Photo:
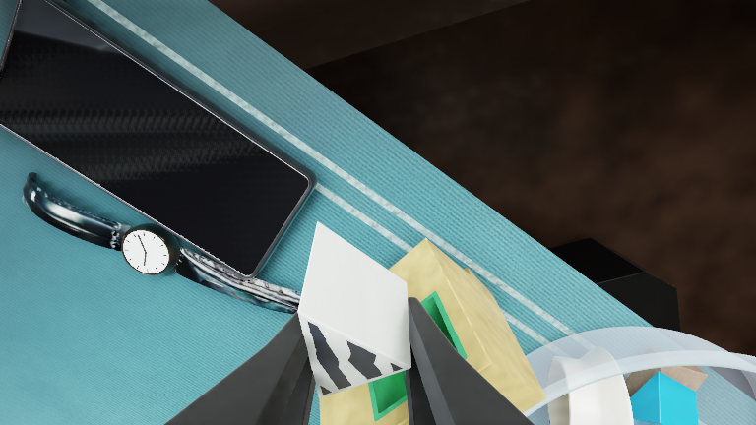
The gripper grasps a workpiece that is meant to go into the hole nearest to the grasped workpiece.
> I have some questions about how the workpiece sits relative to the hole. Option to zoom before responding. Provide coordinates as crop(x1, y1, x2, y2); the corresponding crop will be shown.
crop(220, 35, 610, 425)
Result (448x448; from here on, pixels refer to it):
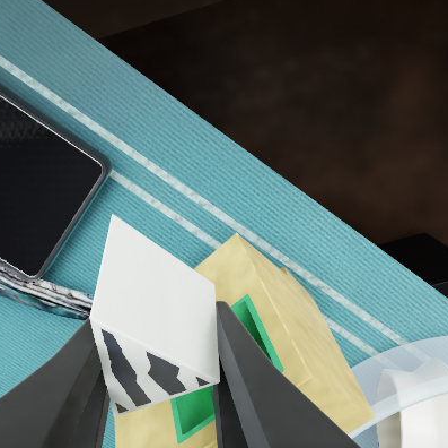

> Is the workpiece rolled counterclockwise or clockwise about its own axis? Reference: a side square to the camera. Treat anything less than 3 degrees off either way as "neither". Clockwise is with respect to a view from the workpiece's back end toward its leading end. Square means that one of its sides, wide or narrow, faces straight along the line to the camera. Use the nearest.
Counterclockwise

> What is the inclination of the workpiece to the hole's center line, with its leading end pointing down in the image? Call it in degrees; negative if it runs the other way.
0

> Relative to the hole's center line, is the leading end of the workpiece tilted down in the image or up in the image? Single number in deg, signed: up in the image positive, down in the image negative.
0

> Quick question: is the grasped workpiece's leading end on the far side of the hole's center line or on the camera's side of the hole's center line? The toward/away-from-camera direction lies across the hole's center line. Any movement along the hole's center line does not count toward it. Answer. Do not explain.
Camera's side

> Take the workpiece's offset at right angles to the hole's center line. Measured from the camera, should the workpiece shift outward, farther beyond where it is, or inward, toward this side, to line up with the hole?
Outward

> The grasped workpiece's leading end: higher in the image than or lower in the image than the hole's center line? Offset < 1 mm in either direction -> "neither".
Lower

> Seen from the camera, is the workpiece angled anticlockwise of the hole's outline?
No

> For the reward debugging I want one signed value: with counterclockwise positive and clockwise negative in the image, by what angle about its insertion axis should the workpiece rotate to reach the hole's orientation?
16°

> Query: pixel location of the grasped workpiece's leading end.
(165, 350)

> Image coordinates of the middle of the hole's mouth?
(215, 364)

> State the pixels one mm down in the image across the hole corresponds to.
2.9

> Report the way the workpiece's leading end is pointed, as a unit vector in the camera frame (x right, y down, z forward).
[0.68, 0.54, 0.50]

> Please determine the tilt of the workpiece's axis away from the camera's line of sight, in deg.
51 degrees

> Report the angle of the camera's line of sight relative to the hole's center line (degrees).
44 degrees

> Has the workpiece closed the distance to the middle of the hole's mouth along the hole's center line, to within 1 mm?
No

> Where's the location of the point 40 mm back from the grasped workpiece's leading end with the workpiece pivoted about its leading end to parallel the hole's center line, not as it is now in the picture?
(53, 293)
